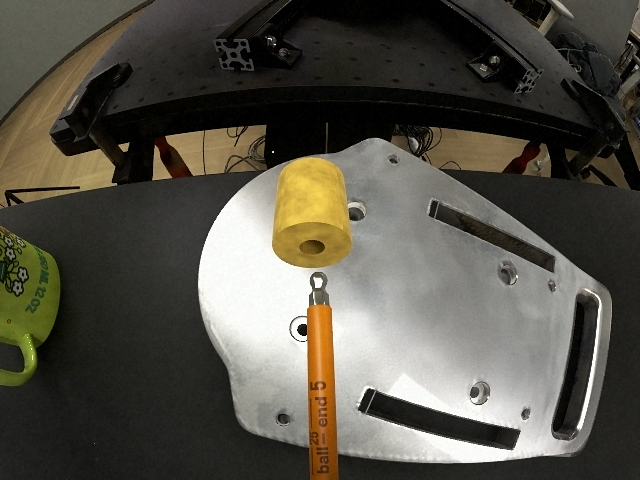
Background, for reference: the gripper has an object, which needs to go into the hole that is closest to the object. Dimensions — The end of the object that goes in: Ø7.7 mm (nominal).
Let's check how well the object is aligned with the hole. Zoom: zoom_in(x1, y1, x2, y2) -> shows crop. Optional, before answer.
zoom_in(230, 170, 400, 340)
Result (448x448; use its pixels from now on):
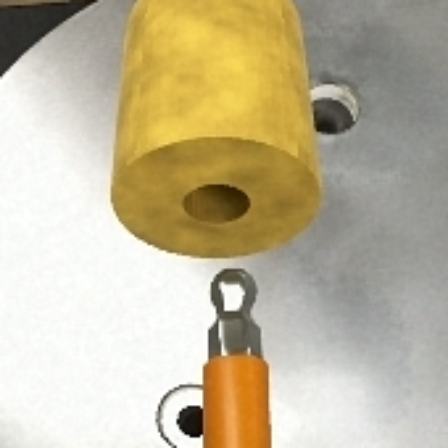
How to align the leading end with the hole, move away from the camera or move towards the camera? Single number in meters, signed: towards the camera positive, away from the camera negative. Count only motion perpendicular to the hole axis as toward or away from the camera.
0.0004
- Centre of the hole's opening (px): [216, 204]
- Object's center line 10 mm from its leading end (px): [235, 350]
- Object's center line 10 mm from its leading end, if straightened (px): [235, 347]
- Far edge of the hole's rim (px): [217, 223]
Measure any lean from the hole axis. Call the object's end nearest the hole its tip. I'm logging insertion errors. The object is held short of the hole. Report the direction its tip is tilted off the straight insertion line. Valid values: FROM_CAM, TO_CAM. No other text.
TO_CAM
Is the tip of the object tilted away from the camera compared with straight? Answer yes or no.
no
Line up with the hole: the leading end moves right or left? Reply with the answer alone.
Left
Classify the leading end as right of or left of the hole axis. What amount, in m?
0.0019 m right
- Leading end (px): [232, 273]
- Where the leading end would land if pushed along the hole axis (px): [230, 205]
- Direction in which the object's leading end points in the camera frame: [-0.03, -0.85, 0.53]
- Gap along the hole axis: 0.0103 m
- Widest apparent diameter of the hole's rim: 67 px
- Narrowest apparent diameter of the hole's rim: 39 px
